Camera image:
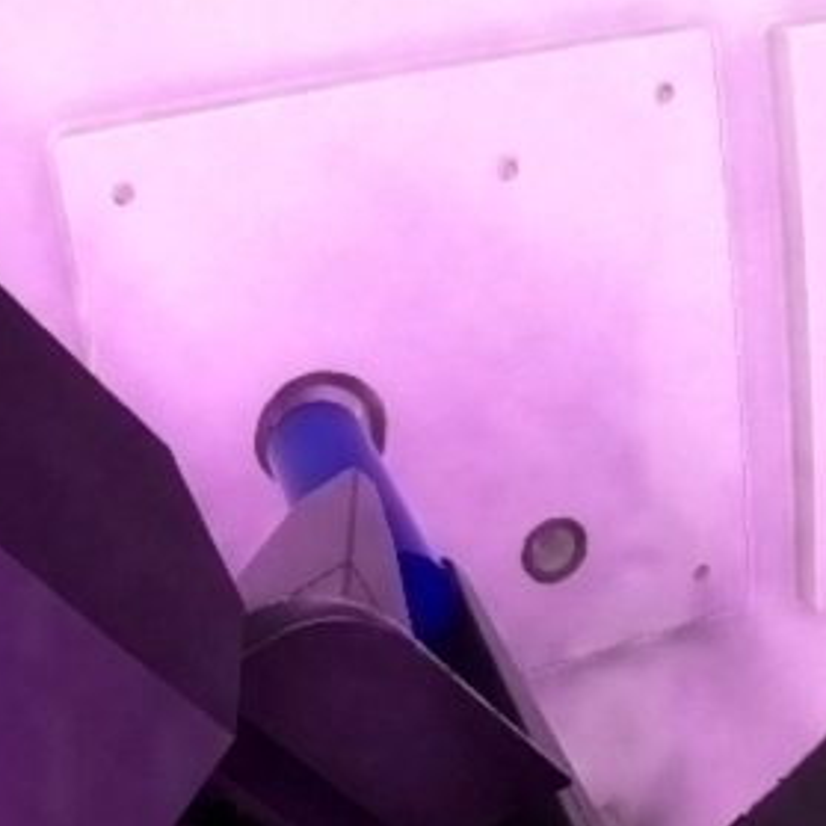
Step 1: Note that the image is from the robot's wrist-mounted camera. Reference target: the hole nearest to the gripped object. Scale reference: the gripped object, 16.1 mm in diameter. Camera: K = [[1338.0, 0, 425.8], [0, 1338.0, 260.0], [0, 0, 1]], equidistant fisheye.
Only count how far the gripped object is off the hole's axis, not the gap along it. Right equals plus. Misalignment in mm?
-2 mm

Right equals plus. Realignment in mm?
2 mm

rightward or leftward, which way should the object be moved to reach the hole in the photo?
rightward

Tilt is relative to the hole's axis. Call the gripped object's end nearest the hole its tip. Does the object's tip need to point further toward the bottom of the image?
Yes

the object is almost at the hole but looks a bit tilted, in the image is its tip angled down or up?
its tip is angled up.

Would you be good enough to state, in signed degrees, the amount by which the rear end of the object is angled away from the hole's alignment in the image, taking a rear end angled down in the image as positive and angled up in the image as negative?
+5°
